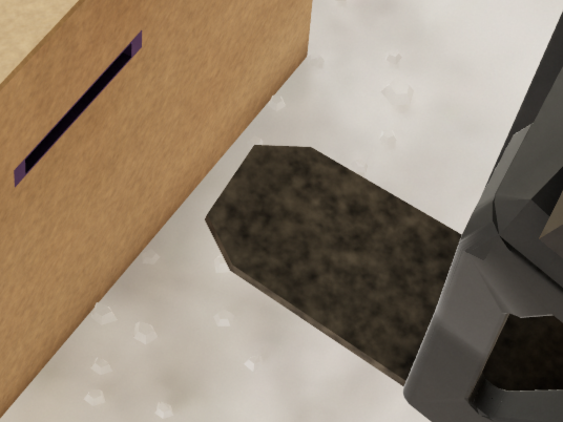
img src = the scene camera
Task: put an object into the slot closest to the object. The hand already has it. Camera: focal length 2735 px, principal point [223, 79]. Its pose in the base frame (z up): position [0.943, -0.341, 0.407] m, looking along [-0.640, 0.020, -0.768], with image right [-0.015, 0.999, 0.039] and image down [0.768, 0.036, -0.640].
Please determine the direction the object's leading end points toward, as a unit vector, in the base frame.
[-0.45, -0.86, 0.24]
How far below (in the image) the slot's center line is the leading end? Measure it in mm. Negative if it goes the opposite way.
-0.9
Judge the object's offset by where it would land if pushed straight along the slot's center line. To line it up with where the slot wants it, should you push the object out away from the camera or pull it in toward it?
Push out
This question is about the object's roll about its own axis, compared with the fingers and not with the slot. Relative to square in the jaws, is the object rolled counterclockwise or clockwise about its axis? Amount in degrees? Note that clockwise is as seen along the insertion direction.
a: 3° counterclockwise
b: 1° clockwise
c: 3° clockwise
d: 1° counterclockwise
a
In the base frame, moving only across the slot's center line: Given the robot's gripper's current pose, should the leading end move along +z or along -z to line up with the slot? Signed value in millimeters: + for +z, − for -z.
-1.6
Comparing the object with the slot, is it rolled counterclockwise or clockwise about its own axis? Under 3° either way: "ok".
ok
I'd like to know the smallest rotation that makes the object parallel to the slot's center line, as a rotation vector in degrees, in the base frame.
[12, -7, -5]
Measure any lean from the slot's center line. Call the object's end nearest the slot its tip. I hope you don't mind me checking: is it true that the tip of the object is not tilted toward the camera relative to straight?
No
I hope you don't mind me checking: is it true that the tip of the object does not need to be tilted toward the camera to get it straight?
Yes
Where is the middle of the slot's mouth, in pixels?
[79, 107]
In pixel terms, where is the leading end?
[229, 181]
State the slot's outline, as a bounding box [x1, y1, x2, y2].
[25, 42, 131, 174]
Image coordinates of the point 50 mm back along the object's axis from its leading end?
[490, 344]
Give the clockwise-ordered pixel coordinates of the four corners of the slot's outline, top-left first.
[131, 42], [131, 57], [25, 174], [25, 159]
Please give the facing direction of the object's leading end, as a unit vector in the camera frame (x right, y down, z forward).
[-0.85, -0.53, 0.09]
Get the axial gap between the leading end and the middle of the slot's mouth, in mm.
29.9 mm
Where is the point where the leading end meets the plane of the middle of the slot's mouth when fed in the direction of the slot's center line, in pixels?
[79, 100]
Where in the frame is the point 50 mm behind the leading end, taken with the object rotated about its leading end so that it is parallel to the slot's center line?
[494, 325]
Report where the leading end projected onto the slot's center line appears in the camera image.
[229, 188]
